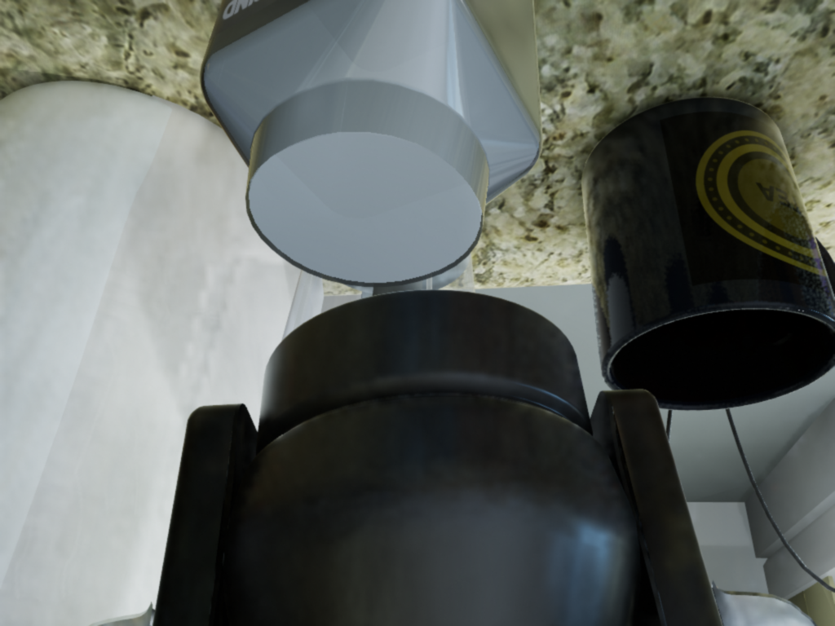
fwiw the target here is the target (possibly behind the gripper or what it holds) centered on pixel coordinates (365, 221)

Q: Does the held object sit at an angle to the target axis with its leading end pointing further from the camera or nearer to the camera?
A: further
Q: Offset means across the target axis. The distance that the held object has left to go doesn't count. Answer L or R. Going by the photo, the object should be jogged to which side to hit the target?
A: L
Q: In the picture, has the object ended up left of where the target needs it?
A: No
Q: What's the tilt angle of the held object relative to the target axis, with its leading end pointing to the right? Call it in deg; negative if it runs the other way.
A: -5
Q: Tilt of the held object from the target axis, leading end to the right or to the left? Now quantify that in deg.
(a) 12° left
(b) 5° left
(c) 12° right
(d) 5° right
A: b
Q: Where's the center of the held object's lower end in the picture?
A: [421, 383]
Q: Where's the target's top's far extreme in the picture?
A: [364, 287]
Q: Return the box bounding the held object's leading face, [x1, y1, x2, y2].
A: [264, 287, 575, 450]
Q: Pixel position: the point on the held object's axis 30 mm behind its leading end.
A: [433, 585]
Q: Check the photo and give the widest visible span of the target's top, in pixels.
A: 241 px
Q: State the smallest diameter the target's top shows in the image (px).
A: 152 px
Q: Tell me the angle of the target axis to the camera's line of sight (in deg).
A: 51°
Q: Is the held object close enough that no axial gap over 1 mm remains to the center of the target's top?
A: no
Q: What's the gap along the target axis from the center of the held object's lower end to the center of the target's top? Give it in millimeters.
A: 31.4 mm
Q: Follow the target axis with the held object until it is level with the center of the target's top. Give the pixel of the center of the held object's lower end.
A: [429, 223]
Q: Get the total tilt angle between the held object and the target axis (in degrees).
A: 7°
